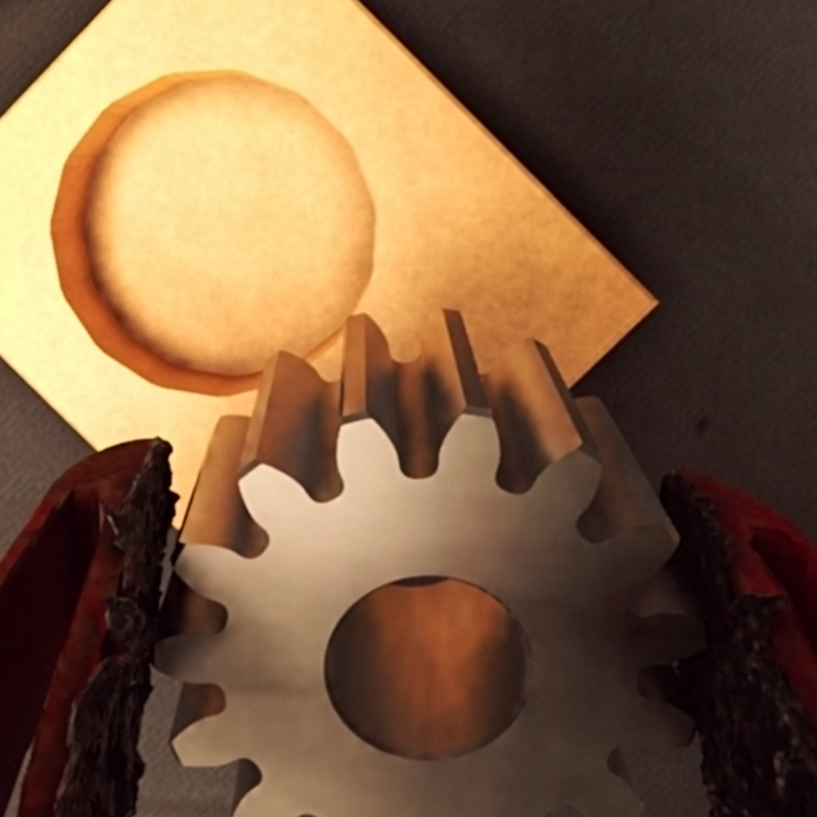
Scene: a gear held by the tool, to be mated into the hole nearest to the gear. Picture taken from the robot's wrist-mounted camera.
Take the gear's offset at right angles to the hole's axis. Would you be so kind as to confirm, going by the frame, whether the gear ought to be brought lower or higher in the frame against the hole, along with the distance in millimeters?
Higher, 24.8 mm
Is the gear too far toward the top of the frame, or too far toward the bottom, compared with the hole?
Too far toward the bottom
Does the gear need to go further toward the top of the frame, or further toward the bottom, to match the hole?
Further toward the top
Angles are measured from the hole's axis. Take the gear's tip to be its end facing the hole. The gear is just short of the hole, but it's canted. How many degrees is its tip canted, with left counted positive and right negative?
+1.6°
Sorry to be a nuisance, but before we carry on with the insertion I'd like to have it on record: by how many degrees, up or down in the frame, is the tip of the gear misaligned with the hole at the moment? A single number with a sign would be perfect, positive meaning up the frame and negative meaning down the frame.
+9.1°
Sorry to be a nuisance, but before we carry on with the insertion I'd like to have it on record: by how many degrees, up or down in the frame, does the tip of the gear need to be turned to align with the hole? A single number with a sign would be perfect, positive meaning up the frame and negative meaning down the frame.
-9.1°
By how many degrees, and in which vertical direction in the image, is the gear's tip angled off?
9.1° up
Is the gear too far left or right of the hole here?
right
